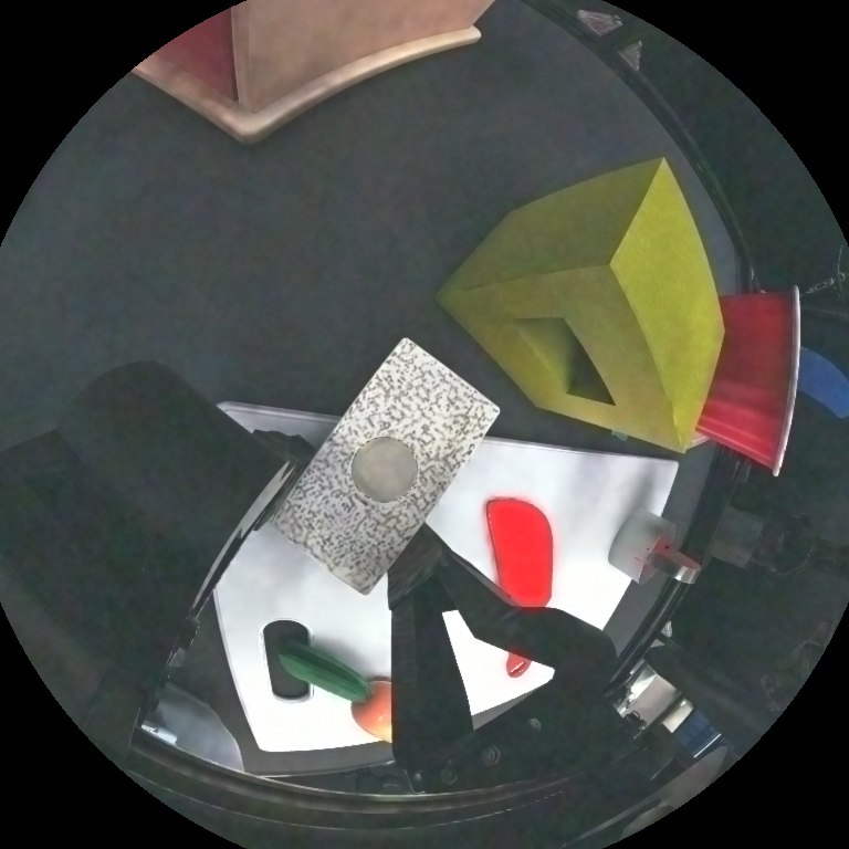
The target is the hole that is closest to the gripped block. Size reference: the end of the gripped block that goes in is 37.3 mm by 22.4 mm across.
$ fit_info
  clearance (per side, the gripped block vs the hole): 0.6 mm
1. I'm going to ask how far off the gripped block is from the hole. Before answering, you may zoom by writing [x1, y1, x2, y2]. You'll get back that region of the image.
[300, 240, 740, 680]
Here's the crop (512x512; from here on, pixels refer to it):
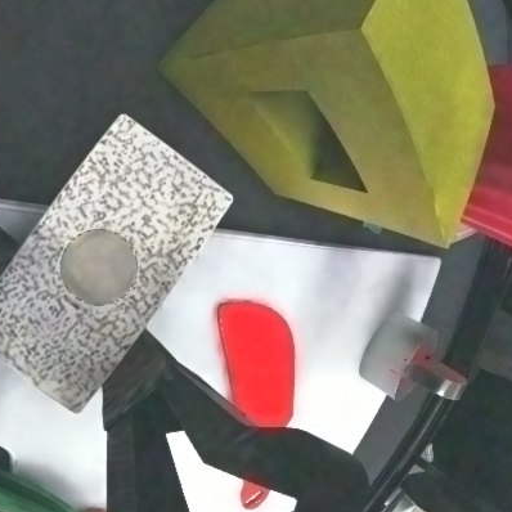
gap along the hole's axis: 24.6 mm
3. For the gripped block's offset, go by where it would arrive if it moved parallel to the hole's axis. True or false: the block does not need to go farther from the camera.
True
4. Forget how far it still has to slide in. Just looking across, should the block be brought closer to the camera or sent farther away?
closer
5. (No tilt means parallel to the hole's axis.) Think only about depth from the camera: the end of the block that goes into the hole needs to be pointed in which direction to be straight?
Toward the camera
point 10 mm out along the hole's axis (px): (291, 171)
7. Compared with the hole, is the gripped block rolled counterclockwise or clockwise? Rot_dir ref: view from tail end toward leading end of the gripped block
counterclockwise
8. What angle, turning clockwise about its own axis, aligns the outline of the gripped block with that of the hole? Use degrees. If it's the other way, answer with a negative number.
19
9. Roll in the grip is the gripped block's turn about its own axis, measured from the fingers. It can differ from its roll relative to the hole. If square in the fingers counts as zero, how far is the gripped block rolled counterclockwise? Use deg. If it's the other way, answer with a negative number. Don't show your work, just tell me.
10
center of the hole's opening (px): (309, 142)
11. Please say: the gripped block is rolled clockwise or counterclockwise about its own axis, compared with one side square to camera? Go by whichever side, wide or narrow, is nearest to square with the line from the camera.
clockwise
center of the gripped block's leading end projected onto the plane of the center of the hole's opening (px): (217, 97)
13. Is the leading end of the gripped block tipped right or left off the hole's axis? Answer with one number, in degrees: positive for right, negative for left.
-2
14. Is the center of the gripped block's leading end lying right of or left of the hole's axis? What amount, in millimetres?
left, 28.5 mm
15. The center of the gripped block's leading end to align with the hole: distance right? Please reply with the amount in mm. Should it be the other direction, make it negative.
28.5
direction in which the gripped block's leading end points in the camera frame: [0.56, -0.82, 0.13]
